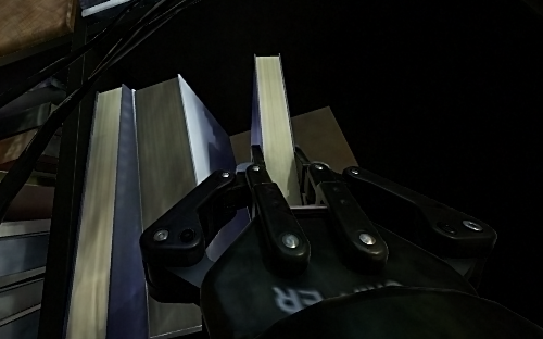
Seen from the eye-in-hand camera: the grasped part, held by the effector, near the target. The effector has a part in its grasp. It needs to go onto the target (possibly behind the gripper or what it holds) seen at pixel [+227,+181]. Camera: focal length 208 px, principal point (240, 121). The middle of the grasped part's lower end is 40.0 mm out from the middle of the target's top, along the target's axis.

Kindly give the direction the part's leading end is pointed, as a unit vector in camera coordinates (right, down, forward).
[-1.00, 0.03, 0.02]
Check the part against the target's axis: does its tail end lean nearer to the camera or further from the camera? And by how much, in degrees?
further, 7°
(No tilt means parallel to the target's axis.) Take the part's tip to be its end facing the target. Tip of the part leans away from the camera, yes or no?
No
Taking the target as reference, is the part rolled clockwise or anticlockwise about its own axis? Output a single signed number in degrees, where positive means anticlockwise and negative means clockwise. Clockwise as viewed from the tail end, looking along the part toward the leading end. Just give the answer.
-6
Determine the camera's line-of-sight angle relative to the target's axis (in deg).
78°
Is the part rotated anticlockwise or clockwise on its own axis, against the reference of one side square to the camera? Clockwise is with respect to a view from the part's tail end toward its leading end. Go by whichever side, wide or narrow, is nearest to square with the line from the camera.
clockwise
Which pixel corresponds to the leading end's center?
(255, 171)
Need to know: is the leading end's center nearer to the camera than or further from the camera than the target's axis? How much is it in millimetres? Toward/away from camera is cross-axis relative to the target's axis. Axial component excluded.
Can't tell exactly from this view: probably between 30.0 mm nearer and 0.0 mm. A closer look or another angle would help.
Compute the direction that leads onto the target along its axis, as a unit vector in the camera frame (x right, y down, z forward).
[-0.95, 0.30, 0.07]
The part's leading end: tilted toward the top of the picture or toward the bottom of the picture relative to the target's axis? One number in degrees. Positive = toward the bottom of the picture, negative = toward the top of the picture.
-14
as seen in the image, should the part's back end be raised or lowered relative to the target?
it should be raised.
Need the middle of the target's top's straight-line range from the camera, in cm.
29.0 cm
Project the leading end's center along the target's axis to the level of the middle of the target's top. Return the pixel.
(224, 180)
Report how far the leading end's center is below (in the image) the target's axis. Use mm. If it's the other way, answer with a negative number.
-1.6
